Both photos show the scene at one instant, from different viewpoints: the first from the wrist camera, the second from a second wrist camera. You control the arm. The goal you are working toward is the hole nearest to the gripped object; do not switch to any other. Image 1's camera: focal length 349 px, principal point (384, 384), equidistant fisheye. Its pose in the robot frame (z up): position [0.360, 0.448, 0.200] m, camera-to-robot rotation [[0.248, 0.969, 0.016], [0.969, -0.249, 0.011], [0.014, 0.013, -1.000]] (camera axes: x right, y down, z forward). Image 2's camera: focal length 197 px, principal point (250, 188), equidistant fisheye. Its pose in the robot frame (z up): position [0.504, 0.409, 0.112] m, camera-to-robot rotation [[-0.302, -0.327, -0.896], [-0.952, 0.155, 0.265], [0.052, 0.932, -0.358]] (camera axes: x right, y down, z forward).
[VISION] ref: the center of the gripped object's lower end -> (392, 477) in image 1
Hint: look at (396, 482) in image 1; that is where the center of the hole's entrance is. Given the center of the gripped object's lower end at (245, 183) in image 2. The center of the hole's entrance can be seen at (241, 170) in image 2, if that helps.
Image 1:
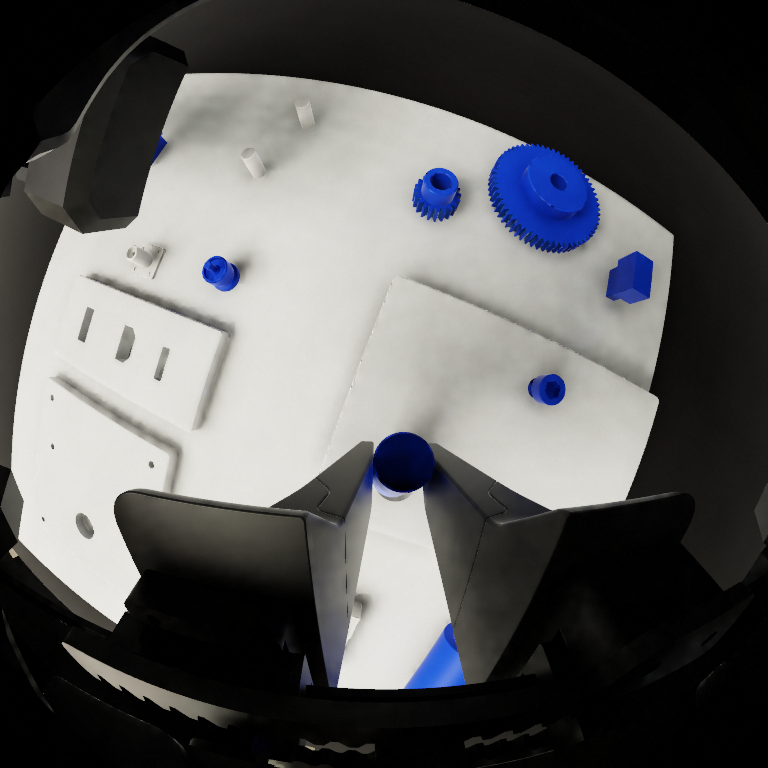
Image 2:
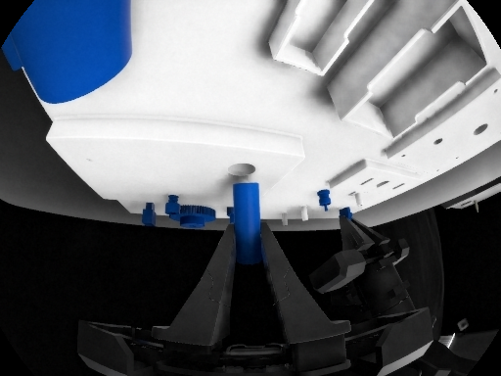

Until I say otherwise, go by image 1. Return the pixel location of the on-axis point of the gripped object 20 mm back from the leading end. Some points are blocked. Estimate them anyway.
(396, 472)

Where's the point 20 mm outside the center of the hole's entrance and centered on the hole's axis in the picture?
(398, 498)

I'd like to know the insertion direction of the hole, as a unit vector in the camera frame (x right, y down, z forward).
[-0.01, -0.01, 1.00]

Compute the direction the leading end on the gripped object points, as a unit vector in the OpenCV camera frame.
[-0.04, 0.34, 0.94]

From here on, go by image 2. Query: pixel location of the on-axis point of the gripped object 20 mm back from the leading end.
(247, 215)

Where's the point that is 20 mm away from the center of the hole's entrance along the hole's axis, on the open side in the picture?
(242, 201)

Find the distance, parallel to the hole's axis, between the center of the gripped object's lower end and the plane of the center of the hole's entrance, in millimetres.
6.9 mm

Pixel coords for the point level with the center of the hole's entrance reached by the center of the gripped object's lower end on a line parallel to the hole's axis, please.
(245, 172)

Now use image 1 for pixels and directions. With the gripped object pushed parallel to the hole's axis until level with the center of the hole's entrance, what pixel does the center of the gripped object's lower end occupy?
(391, 472)

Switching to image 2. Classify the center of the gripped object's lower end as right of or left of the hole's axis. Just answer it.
right

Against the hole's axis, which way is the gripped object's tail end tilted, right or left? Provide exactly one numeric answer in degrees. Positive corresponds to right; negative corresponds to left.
0

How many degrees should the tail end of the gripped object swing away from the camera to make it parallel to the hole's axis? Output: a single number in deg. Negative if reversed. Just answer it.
-21

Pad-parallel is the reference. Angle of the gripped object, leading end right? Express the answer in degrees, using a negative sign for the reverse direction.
0

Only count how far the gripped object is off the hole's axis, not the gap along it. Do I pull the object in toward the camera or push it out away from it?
Pull it in toward the camera, 4.2 mm.
